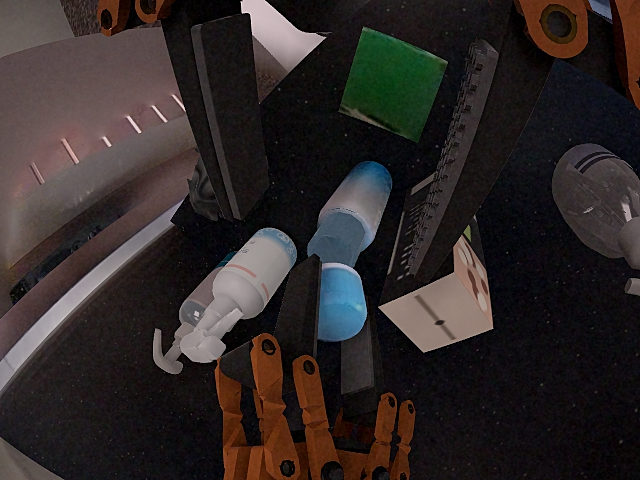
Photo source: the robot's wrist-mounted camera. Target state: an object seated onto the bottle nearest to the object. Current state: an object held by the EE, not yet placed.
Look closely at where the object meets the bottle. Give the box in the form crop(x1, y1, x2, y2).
crop(280, 210, 420, 350)
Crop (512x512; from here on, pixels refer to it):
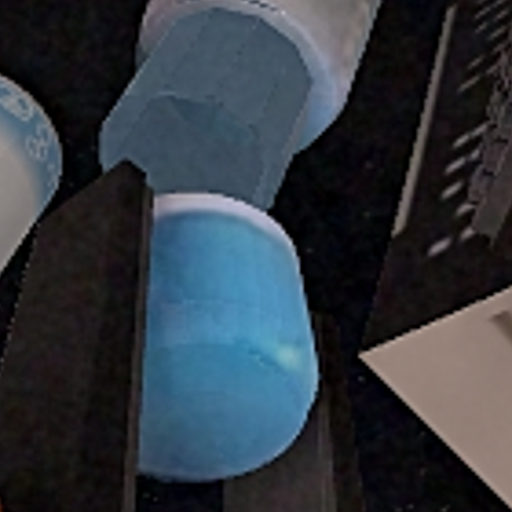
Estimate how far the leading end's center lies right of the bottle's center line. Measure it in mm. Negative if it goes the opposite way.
9.2
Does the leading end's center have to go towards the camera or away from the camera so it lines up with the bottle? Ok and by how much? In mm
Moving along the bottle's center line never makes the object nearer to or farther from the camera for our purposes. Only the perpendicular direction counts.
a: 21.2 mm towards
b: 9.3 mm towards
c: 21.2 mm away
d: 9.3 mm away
b
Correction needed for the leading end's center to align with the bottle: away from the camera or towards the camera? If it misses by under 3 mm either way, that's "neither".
Towards
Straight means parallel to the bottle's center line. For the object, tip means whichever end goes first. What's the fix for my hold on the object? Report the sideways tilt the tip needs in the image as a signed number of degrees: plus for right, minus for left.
20°
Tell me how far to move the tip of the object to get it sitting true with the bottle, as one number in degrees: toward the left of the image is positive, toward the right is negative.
-20°
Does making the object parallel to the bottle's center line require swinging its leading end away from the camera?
No
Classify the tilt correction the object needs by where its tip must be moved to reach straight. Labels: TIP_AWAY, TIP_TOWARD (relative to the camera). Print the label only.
TIP_TOWARD
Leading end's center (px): [186, 281]
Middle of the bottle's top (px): [184, 168]
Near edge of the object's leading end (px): [225, 196]
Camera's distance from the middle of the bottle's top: 18.2 cm
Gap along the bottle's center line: 15.3 mm
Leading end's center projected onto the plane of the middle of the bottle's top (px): [213, 225]
